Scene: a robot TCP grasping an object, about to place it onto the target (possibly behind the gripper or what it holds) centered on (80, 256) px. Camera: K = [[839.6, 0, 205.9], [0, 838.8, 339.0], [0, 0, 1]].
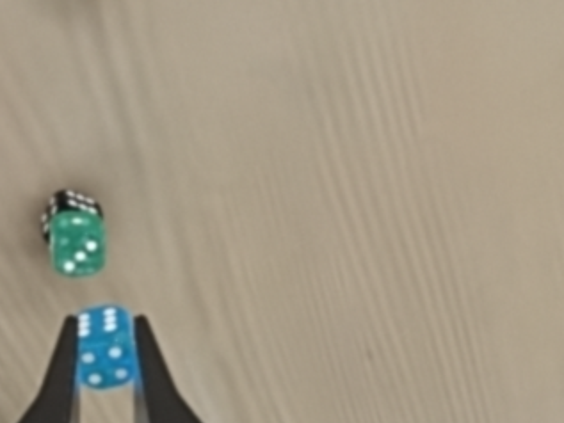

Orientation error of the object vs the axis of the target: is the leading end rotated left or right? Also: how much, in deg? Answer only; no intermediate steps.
6° right
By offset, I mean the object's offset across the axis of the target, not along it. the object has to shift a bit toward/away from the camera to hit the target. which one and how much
away, 2.1 mm
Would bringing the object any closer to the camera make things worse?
Yes
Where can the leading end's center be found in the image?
[103, 329]
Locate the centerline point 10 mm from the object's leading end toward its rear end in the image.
[104, 355]
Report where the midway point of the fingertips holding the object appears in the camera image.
[109, 336]
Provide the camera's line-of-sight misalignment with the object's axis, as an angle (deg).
35
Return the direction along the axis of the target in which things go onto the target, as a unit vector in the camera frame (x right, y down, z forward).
[-0.23, -0.57, 0.79]
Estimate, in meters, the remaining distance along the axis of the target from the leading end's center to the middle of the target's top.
0.0388 m
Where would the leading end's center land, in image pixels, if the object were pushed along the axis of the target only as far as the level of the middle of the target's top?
[84, 248]
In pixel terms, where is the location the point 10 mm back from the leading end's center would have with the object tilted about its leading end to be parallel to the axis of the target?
[109, 354]
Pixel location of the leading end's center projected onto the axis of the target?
[98, 338]
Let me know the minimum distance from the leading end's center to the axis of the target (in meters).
0.0027
